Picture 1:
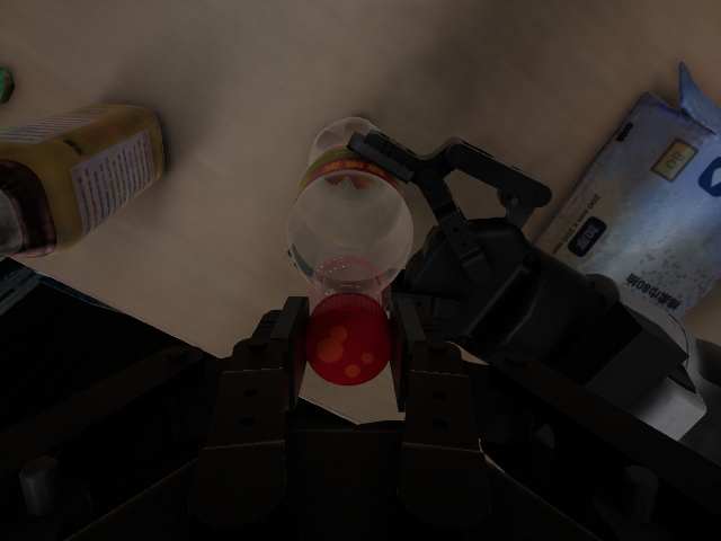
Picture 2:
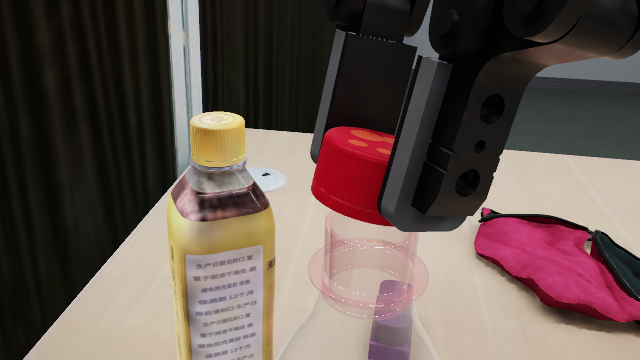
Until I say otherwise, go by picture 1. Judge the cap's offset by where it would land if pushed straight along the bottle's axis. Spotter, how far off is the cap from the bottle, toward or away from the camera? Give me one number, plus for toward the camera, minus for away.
-2.3 mm

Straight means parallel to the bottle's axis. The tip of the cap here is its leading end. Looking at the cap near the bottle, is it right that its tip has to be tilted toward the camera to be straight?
Yes
